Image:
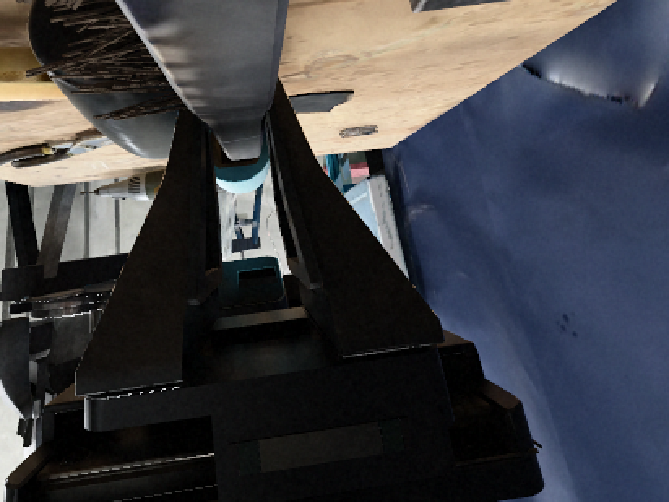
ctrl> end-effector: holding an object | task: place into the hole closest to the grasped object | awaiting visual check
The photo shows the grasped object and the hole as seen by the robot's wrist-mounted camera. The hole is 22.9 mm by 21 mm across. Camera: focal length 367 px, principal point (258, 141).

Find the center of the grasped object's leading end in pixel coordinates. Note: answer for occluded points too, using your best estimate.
(243, 144)
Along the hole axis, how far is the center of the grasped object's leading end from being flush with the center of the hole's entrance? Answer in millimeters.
Can't tell exactly when looking along the axis: roughly 2 to 25 mm. A side view would help.
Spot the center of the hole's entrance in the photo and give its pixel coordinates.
(234, 145)
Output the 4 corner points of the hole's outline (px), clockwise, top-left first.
(214, 131), (251, 126), (255, 160), (217, 164)
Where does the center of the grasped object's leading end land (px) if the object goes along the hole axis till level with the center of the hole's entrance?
(243, 146)
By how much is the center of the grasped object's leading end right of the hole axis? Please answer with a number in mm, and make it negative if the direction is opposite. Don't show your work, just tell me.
+5.5
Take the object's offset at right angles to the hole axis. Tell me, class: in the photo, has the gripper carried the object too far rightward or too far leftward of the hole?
It has carried it too far rightward.
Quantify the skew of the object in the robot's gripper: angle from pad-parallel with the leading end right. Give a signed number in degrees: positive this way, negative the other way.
0
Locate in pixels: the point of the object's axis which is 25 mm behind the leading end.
(241, 136)
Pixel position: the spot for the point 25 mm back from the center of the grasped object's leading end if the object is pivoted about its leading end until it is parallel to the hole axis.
(241, 132)
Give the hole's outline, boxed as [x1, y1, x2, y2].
[214, 126, 255, 164]
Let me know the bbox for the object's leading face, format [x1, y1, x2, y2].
[225, 128, 261, 160]
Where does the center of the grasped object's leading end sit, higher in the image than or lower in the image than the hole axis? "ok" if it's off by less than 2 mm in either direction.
ok
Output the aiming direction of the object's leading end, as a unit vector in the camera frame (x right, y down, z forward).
[-0.01, 0.17, 0.99]
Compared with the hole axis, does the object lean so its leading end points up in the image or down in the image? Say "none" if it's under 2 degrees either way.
up
